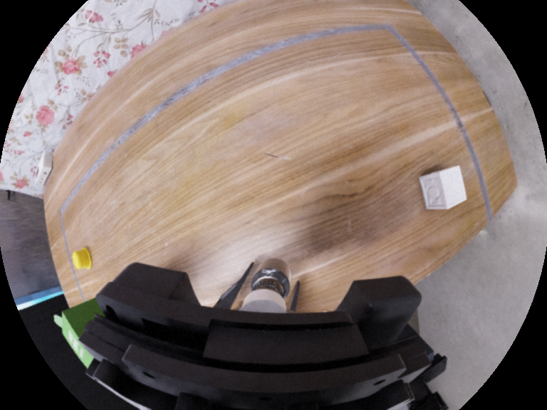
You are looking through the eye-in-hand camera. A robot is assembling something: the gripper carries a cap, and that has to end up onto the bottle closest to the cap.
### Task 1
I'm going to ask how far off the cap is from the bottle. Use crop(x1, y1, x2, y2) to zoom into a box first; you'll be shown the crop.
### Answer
crop(220, 250, 320, 350)
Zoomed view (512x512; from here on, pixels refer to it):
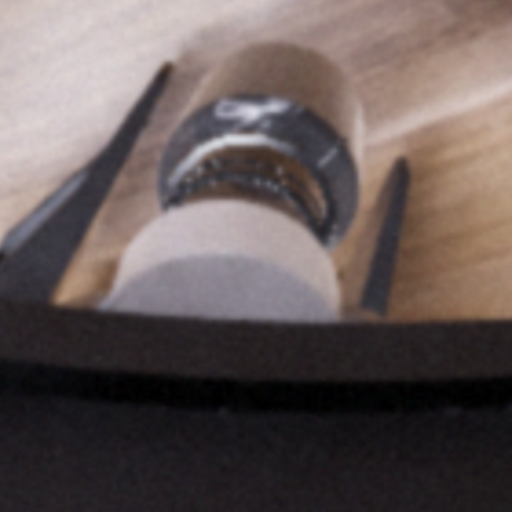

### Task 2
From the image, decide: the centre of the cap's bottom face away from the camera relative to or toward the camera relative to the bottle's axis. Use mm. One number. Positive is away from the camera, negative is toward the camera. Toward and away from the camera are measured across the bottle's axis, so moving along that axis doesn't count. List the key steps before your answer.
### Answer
Leading end at [227, 294], bottle at [239, 246]
Gap along the axis ≈ 30.1 mm
Pushed straight on, it lands at [249, 221]
Its miss has a component of 26.8 px toward the camera
Scale that way ≈ 4.33 px/mm
Offset = 26.8 / 4.33 = 6.2 mm
=> -6.2

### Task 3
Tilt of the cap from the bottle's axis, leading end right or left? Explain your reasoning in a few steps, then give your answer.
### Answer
Leading end at [227, 294]
10 mm back along its center line: [223, 325]
If it were straight, that would be at [218, 324]
The difference has a component of 6.0 px right
At about 6.32 px/mm, that's 6.0 / 6.32 = 0.9 mm
Its tail end leans asin(0.9 / 10) = 5° that way, so its leading end points left
=> Left
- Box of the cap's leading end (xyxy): [117, 199, 338, 380]
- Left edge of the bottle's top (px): [158, 222]
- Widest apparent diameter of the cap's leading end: 222 px
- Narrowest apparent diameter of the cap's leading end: 180 px
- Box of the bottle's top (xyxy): [156, 172, 322, 315]
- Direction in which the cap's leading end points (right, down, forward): [0.01, 0.00, 1.00]
